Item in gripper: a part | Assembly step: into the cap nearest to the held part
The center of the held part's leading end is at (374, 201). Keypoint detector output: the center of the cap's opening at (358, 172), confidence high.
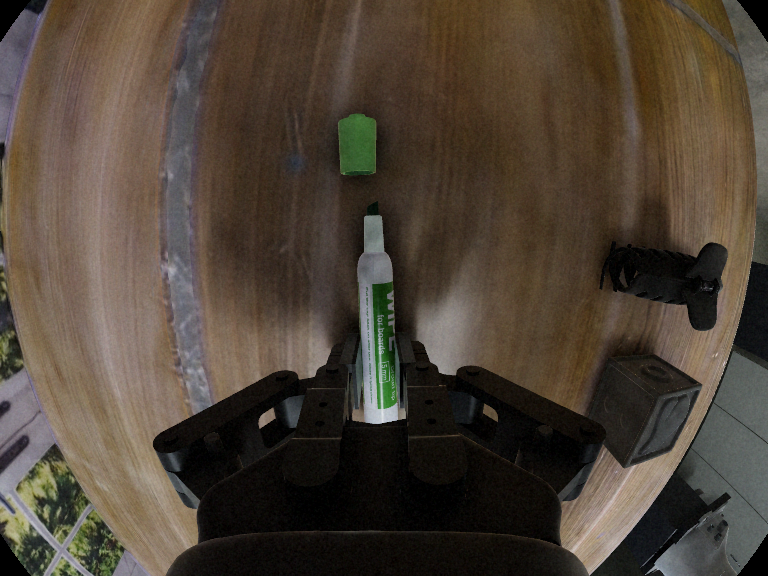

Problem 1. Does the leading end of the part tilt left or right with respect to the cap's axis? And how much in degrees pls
0°
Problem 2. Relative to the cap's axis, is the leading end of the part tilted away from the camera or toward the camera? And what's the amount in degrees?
2° away
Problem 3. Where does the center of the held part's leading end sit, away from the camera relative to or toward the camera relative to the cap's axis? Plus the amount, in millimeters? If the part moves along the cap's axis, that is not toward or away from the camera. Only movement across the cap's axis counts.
Unclear from this view: somewhere between 4 mm toward and 10 mm away. A closer look or another angle would help.
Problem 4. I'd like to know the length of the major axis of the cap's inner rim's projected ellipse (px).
30
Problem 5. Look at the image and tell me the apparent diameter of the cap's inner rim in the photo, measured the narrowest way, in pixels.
4
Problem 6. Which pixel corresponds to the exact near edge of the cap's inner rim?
(357, 170)
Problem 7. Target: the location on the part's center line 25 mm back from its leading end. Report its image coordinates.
(376, 256)
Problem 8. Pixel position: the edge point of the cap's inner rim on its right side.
(373, 172)
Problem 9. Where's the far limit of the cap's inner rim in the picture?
(358, 174)
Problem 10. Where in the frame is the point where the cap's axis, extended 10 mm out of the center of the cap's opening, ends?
(358, 195)
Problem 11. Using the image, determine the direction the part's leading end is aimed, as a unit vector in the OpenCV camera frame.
[-0.03, -0.98, -0.20]
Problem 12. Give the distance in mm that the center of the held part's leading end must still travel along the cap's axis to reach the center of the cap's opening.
13 mm
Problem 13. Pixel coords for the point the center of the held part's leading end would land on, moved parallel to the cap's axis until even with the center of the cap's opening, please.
(373, 173)
